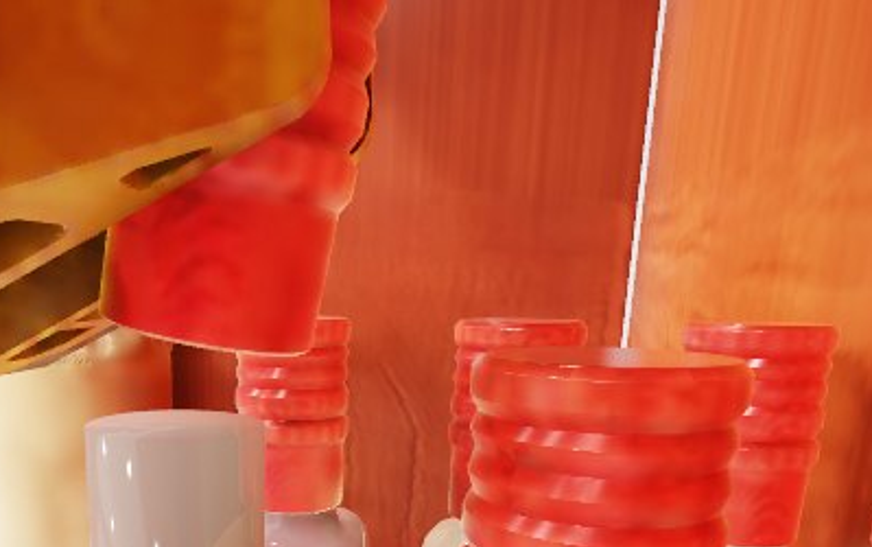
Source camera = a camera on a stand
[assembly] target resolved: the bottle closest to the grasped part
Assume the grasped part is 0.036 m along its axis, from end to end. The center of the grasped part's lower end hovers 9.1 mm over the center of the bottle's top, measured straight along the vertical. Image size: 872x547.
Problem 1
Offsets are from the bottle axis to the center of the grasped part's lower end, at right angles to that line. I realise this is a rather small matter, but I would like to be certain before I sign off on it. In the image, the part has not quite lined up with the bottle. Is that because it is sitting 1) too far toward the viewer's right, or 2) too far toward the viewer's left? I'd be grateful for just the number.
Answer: 1
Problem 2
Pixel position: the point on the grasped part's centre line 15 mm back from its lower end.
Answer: (231, 170)
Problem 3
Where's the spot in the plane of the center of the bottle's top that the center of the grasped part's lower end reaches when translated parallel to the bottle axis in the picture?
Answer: (207, 426)
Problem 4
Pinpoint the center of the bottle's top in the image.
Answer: (175, 423)
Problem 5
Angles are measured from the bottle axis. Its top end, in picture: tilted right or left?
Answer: right
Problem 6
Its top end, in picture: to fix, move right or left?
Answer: left
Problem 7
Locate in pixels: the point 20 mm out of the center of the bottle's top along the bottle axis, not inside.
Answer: (169, 217)
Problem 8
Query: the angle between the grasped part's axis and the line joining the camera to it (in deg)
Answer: 83°
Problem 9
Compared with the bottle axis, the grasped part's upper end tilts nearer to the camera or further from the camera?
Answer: nearer
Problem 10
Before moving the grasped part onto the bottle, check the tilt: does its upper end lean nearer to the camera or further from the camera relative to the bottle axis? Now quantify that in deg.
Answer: nearer, 4°
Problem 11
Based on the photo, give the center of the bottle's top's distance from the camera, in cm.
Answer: 7.9 cm
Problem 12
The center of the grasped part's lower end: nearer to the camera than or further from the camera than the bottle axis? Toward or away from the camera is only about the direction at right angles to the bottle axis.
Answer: nearer
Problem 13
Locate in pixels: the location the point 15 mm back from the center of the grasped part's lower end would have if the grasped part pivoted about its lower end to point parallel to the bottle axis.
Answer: (202, 168)
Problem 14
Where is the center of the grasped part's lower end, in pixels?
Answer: (205, 334)
